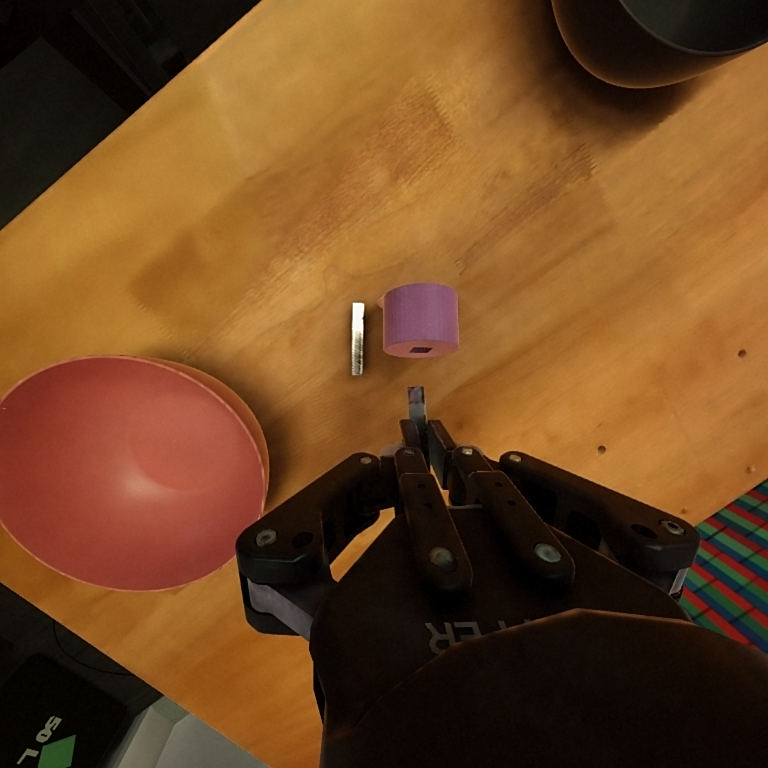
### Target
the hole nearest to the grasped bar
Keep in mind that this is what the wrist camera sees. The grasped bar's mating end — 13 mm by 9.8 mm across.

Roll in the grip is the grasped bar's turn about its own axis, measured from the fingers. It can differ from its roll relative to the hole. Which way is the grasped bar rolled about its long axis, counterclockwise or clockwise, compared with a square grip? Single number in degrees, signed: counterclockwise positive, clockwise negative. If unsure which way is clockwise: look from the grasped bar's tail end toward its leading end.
14
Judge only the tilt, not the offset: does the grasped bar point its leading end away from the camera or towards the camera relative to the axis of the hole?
away
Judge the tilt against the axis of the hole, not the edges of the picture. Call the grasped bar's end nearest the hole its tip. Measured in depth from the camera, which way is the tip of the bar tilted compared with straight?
Away from the camera
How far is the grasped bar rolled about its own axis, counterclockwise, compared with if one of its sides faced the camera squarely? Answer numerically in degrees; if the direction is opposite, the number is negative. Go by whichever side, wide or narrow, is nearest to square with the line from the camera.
4
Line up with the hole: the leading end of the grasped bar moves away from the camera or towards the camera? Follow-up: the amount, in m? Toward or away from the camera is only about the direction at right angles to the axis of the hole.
Unclear from this view: somewhere between 0.0060 m towards and 0.0060 m away. A closer look or another angle would help.
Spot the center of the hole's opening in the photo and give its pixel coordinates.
(420, 350)
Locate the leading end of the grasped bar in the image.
(416, 389)
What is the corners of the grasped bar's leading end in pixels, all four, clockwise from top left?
(407, 386), (423, 385), (424, 391), (409, 392)
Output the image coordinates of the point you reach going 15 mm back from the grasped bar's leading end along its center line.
(417, 413)
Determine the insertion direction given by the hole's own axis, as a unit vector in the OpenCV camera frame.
[0.00, -0.99, 0.11]
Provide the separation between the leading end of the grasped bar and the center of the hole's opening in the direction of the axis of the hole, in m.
0.0245
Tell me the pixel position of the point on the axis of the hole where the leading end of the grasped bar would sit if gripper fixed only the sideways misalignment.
(421, 389)
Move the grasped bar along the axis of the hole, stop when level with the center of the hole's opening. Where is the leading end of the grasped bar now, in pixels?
(415, 349)
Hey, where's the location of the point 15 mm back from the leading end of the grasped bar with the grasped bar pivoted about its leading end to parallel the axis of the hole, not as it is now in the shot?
(416, 414)
